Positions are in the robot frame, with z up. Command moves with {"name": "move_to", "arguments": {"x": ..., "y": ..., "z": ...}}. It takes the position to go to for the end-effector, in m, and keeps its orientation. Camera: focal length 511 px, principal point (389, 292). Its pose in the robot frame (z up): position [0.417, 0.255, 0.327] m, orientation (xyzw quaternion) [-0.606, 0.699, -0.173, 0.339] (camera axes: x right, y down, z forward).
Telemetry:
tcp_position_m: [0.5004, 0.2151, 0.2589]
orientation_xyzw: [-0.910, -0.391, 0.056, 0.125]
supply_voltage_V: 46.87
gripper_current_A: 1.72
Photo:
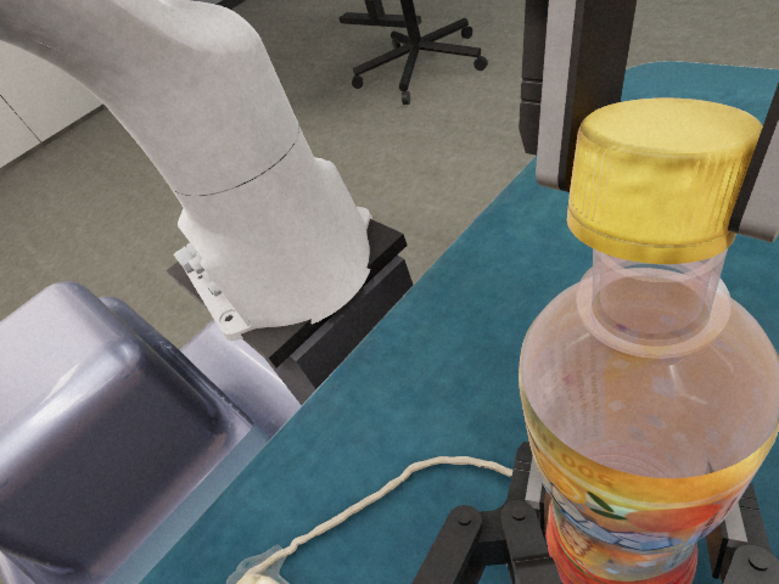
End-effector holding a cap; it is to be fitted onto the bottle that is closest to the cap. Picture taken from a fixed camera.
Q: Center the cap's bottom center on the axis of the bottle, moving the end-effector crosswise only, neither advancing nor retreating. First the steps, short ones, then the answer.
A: Now at [0.5004, 0.2151, 0.2589]
Move by [0.0008, -0.0030, 0.0000]
x: 0.5004 + 0.0008 = 0.5012
y: 0.2151 - 0.0030 = 0.2121
z: 0.2589 + 0.0000 = 0.2589
Answer: {"name": "move_to", "arguments": {"x": 0.5012, "y": 0.2121, "z": 0.2589}}
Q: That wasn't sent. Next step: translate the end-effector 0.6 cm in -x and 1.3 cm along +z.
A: {"name": "move_to", "arguments": {"x": 0.4944, "y": 0.2151, "z": 0.2719}}
